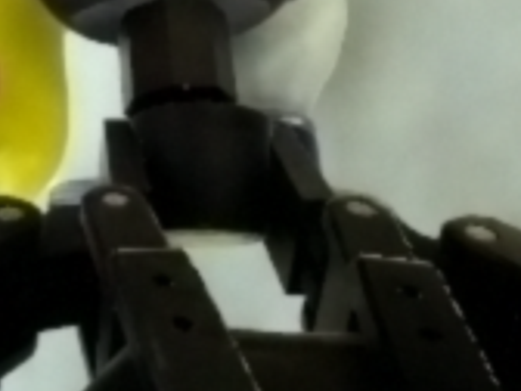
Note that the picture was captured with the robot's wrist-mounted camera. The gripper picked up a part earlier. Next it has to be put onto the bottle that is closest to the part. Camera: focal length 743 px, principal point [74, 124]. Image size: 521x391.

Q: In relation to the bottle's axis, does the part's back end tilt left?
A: yes
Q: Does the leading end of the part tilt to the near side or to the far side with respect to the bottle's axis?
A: near side
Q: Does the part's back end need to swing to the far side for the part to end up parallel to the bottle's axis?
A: no
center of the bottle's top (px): [179, 107]
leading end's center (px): [199, 123]
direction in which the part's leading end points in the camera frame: [0.04, -0.96, 0.29]
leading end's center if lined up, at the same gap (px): [181, 126]
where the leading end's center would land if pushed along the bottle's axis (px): [197, 104]
